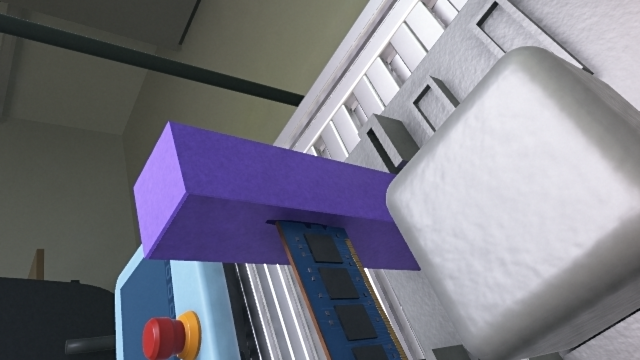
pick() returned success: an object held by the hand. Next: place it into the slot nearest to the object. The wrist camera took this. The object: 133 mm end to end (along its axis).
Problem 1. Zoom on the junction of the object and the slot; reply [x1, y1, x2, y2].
[170, 140, 380, 350]
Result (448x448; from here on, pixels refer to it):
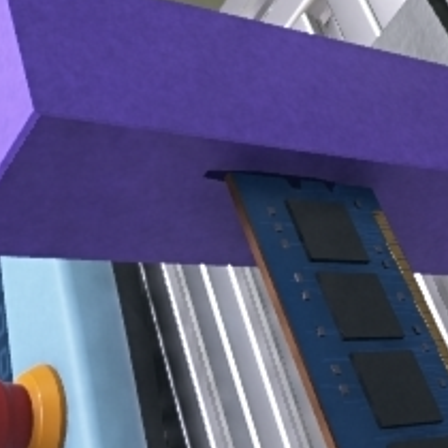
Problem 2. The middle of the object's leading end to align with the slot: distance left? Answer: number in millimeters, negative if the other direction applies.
+2.8
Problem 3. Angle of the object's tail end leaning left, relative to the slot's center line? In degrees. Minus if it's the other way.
-1
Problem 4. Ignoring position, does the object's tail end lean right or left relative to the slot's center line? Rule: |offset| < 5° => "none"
none
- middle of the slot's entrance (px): (283, 182)
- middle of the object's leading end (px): (302, 182)
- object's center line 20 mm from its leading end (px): (347, 286)
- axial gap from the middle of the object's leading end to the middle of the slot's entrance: 1.4 mm
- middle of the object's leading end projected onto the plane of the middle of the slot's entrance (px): (299, 176)
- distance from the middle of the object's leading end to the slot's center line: 2.8 mm
